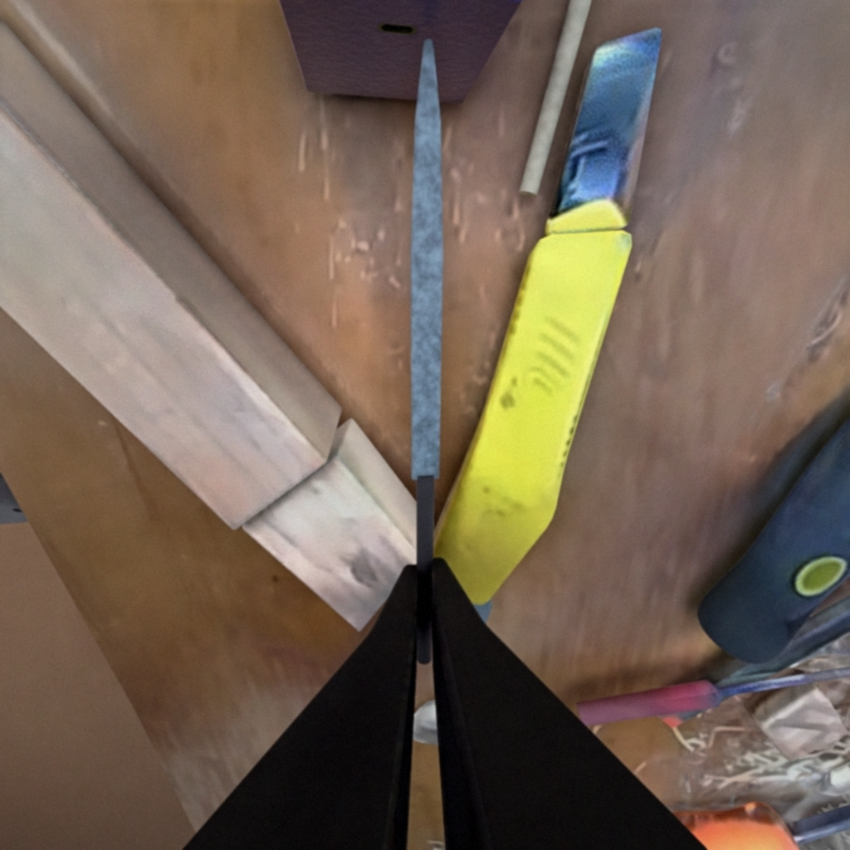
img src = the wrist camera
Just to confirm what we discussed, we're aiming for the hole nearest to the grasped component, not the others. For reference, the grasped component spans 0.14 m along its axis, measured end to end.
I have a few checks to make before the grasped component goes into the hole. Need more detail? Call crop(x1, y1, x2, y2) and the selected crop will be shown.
crop(290, 0, 580, 290)
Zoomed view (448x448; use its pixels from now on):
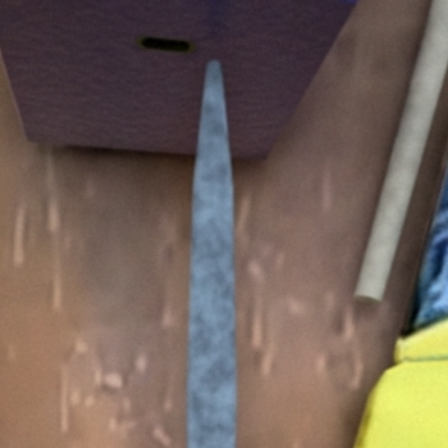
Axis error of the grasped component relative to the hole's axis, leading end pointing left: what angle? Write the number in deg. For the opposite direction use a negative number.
0.6
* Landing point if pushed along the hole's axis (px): x=214, y=44
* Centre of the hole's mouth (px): x=165, y=44
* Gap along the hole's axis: 1.9 mm
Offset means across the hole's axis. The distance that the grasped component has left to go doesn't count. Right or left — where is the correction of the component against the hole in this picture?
Left
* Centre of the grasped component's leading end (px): x=213, y=64
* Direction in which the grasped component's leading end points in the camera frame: [0.00, -0.96, -0.29]
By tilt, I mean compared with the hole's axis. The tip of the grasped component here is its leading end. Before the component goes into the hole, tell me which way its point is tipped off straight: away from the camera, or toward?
Away
